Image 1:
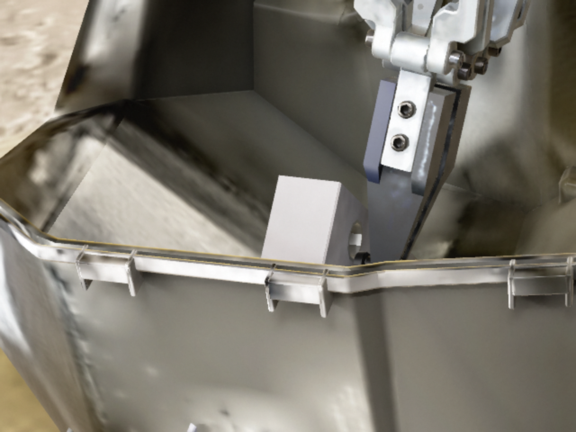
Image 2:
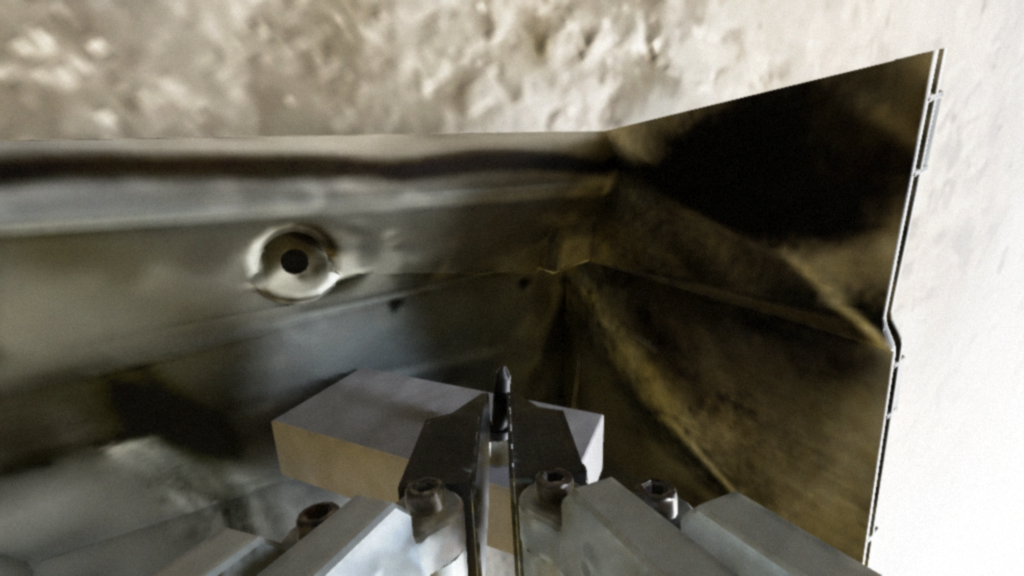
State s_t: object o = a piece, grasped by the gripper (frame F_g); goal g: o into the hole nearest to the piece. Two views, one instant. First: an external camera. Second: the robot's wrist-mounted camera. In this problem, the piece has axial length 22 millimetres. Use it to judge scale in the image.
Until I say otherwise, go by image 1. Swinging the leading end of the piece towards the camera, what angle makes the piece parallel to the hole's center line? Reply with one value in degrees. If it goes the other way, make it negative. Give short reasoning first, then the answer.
If it were straight, the piece would be seen about 70° from end-on
It's seen about 65° from end-on
Its back end leans 70 - 65 = 5° towards the camera, so its leading end points away from the camera
=> 5

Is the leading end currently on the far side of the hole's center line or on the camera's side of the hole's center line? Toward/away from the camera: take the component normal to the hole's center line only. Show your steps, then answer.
Image 1: leading end at [358, 262], hole at [355, 240]
Image 2: leading end at [498, 434], hole at [499, 452]
Let g be the gap along the axis, d the offset away from image 1's camera, and s the offset downward in image 1
s ≈ 6.5 mm
In image 1 it looks 1.6 mm out along the axis: 0.94 g + 0.34 d = 1.6
In image 2 it looks -0.1 mm across the axis (right is positive): -0.97 d + 0.23 s = -0.1
Solving: g = 1.1 mm, d = 1.6 mm
=> Far side
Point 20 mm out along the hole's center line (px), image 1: [416, 248]
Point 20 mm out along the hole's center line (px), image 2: [496, 387]
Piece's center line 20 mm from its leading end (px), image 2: [502, 372]
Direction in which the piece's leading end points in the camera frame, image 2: [-0.07, 0.96, 0.28]
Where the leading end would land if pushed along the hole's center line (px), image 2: [498, 438]
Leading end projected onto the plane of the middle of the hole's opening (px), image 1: [354, 261]
